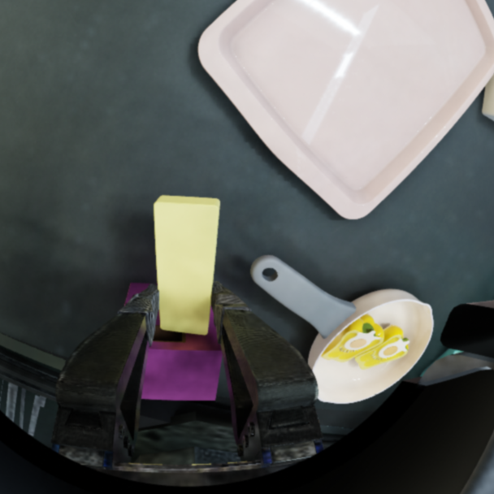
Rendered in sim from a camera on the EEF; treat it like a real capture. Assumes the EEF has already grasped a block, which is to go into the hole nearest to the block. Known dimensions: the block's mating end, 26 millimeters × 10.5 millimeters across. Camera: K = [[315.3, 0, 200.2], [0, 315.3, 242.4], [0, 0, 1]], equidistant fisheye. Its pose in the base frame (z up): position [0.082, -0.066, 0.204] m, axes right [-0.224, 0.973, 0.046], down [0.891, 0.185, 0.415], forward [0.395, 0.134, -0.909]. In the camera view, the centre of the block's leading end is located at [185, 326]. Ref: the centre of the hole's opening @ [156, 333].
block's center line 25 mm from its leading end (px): [185, 293]
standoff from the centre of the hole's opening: 1.7 mm
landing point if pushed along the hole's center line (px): [185, 329]
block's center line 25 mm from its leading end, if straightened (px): [186, 289]
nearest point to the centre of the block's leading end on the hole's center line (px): [156, 330]
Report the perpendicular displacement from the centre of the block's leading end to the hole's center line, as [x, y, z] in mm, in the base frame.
[2.5, -15.1, 4.2]
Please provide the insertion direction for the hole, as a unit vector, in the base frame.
[0.99, 0.16, 0.00]
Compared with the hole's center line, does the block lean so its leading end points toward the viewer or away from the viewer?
away
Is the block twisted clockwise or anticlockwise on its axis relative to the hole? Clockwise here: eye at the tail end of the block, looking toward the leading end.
clockwise
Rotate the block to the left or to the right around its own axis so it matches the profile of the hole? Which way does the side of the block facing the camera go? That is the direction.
right
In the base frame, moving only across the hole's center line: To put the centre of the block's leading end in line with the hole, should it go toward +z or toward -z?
+z
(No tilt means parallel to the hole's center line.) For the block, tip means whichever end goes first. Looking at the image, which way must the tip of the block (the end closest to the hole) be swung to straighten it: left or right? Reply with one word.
left
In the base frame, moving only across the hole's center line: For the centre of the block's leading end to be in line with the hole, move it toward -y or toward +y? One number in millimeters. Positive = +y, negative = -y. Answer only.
-15.1
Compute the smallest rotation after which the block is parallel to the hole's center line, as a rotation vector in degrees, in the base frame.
[1, -8, -2]
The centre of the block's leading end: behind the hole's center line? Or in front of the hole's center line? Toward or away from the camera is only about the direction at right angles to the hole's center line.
behind
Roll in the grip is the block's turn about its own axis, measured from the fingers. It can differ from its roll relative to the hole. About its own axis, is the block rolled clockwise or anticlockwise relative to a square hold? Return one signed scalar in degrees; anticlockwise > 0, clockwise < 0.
-10
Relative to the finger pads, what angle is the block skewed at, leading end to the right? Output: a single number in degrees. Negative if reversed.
0
